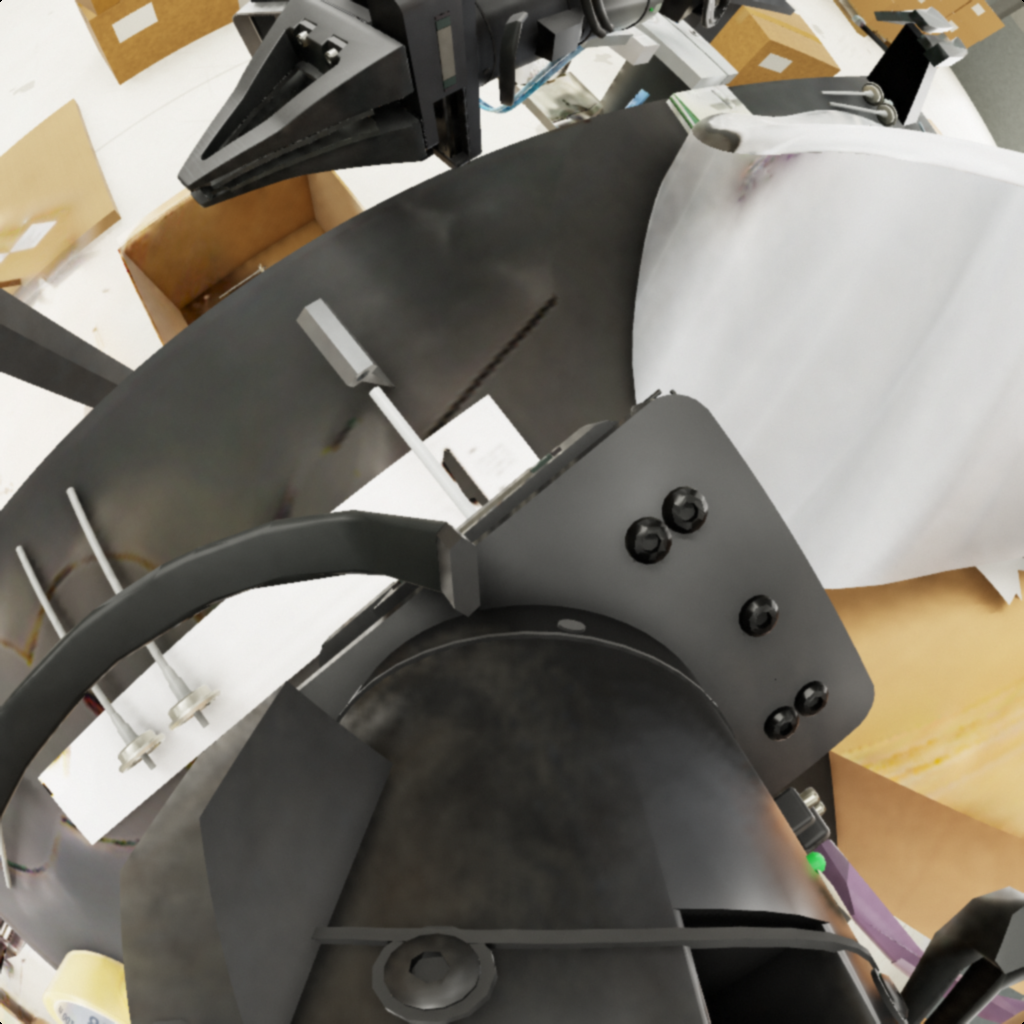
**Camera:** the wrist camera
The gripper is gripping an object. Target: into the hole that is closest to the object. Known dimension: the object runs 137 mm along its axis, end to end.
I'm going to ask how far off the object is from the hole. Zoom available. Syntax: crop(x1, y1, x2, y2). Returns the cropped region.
crop(310, 330, 440, 460)
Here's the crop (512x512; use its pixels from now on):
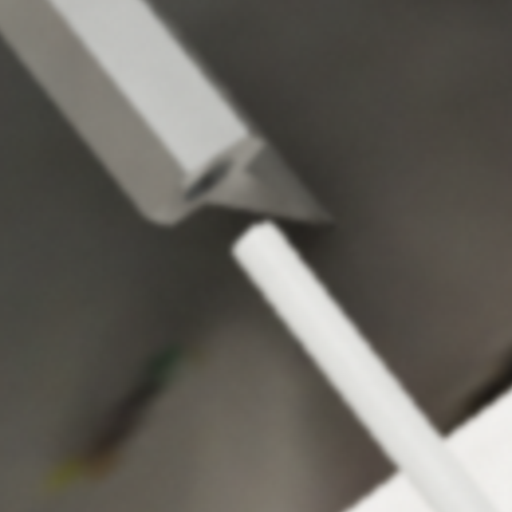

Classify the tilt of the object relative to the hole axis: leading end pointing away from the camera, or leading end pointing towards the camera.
Away
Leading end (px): (253, 239)
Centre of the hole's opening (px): (208, 180)
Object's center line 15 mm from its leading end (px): (347, 360)
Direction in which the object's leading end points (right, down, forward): [-0.63, -0.77, 0.09]
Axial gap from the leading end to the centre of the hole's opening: 7.1 mm
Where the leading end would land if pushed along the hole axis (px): (206, 181)
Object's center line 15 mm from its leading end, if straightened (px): (355, 365)
